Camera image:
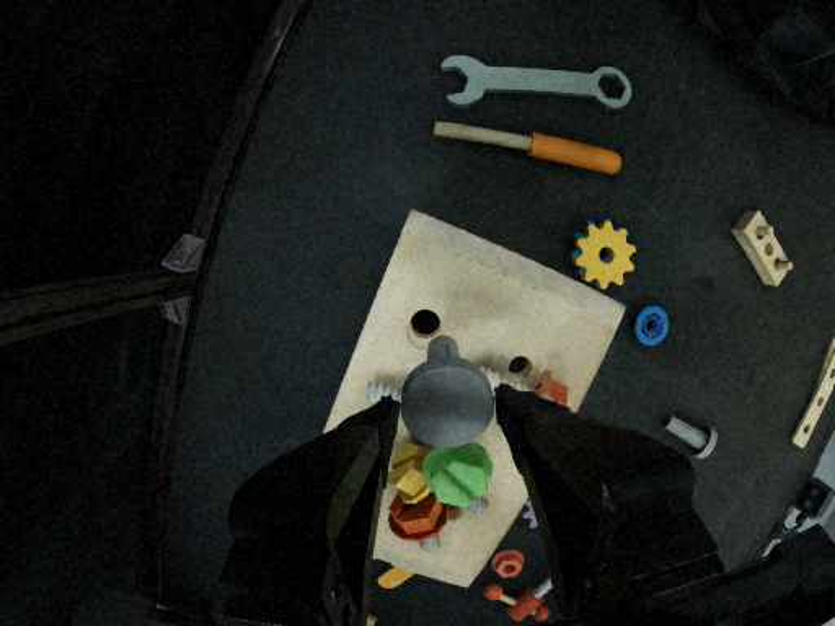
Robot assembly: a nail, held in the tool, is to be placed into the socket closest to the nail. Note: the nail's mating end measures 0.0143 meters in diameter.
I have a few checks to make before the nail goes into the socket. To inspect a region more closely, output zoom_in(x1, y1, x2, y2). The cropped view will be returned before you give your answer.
zoom_in(340, 250, 510, 420)
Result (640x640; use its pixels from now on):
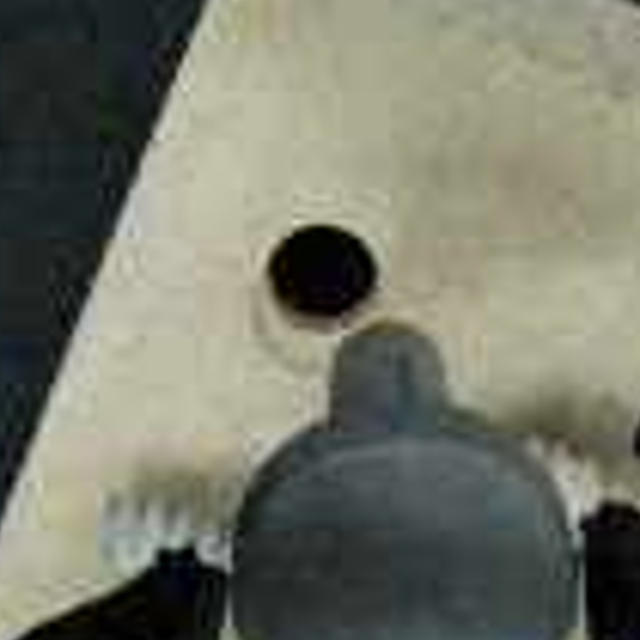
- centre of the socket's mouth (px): (321, 280)
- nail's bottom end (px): (387, 372)
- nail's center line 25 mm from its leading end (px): (394, 461)
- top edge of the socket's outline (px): (321, 223)
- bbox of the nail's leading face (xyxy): [329, 318, 444, 424]
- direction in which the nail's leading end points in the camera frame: [0.02, -0.31, 0.95]
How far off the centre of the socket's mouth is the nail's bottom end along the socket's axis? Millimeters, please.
Can't tell exactly when looking along the axis: probably 11 to 33 mm. A side view would settle it.
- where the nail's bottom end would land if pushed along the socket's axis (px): (383, 332)
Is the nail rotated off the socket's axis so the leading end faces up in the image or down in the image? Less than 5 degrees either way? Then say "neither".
up
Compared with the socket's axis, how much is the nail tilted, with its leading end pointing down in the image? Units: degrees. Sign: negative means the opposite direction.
-9.2
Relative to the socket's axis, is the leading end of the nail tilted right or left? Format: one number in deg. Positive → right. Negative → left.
-0.7
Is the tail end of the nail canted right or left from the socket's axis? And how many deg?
0.7 degrees right
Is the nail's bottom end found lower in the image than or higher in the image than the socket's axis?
lower
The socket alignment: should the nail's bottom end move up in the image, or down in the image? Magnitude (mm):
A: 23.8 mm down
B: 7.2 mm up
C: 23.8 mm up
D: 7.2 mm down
B
